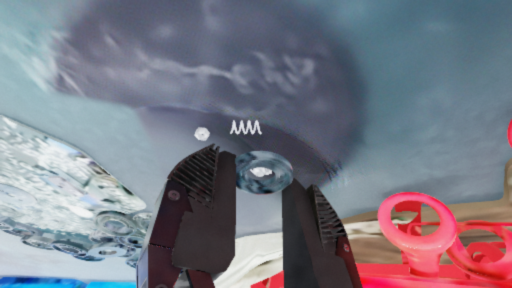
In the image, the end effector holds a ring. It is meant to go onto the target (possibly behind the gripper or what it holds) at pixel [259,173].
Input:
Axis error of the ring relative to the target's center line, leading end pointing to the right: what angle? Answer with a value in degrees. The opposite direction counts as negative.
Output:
0
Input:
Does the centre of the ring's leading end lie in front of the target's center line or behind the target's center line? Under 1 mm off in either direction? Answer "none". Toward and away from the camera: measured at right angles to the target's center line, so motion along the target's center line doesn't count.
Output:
in front
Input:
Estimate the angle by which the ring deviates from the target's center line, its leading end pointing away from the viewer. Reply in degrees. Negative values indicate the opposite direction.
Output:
-1
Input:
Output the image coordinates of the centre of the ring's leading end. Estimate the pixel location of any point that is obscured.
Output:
(260, 171)
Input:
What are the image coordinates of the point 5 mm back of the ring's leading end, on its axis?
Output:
(260, 177)
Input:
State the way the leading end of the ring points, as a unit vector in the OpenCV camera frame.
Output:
[0.04, -0.72, 0.69]
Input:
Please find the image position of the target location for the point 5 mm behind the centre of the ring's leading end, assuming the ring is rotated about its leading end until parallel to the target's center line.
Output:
(260, 177)
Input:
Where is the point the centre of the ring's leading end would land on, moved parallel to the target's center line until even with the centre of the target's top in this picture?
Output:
(260, 168)
